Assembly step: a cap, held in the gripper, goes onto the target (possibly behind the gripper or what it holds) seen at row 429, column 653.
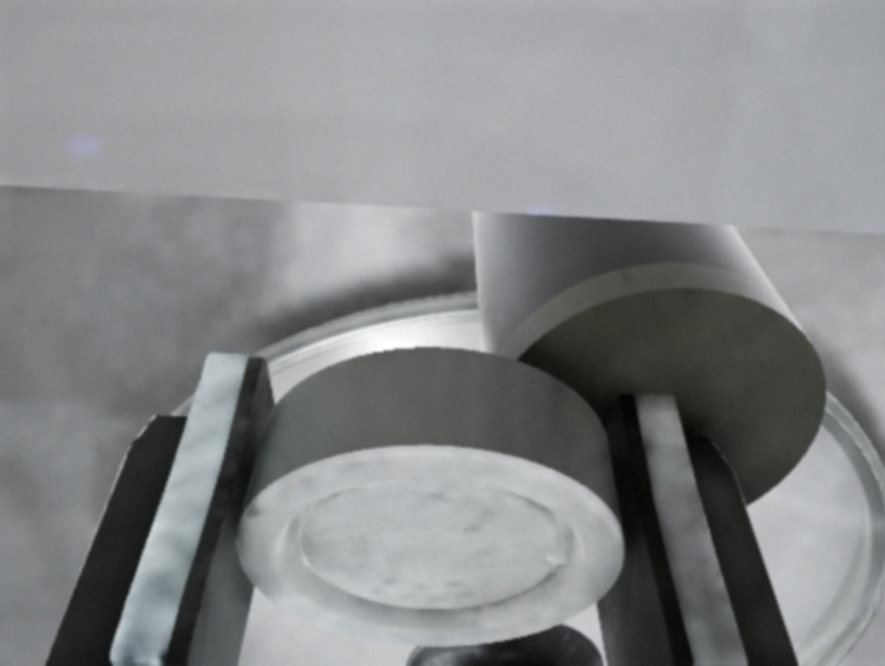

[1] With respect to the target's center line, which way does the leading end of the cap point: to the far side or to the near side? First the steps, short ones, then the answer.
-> If it were straight, the cap would be seen about 46° from end-on
It's seen about 55° from end-on
Its rear end leans 55 - 46 = 9° to the far side, so its leading end points to the near side
Answer: near side
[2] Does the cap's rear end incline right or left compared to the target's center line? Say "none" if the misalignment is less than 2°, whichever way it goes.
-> left
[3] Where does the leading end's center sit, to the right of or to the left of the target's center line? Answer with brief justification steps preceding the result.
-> Leading end at (434, 466), target at (653, 429)
Gap along the axis ≈ 4.1 mm
Pushed straight on, it lands at (434, 441)
Its miss has a component of 217.6 px left
Scale that way ≈ 8.25 px/mm
Offset = 217.6 / 8.25 = 26.4 mm
Answer: left
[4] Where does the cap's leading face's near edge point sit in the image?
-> (391, 348)
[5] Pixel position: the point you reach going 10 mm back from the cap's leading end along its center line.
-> (432, 543)
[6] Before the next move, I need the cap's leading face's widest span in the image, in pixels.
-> 348 px
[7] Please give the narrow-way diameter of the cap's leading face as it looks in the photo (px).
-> 204 px
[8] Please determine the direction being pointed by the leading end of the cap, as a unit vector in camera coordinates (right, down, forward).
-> [0.01, -0.70, 0.71]
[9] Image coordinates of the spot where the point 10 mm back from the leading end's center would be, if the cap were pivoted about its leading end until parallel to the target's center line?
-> (434, 534)
